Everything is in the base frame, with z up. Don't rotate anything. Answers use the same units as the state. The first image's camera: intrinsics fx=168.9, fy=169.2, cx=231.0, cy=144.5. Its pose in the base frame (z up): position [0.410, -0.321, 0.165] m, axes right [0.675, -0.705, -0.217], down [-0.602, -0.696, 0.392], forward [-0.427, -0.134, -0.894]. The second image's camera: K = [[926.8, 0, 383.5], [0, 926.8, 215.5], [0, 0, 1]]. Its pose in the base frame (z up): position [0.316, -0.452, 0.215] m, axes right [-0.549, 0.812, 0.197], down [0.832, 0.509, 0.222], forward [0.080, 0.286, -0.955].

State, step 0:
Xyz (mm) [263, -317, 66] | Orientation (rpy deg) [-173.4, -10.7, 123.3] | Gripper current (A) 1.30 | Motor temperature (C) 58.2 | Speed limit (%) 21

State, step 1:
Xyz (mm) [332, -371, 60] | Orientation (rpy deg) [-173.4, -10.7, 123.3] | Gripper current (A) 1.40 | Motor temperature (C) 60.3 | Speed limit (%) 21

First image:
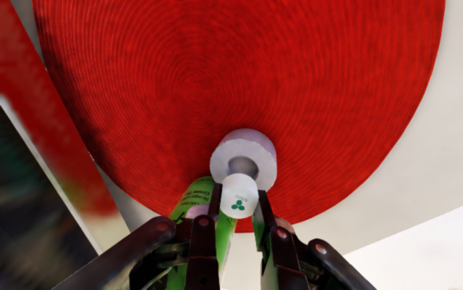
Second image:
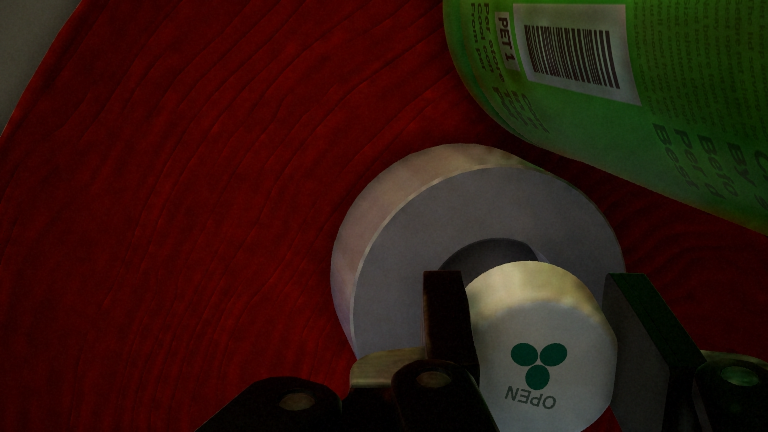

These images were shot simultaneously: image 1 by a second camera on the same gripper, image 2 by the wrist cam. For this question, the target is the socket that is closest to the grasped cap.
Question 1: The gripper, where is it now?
[332, -371, 60]
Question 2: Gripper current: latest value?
1.40 A
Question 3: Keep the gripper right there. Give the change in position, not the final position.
[0, 0, 0]
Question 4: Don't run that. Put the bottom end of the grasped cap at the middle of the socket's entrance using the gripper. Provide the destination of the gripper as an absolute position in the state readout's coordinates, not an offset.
[333, -368, 37]
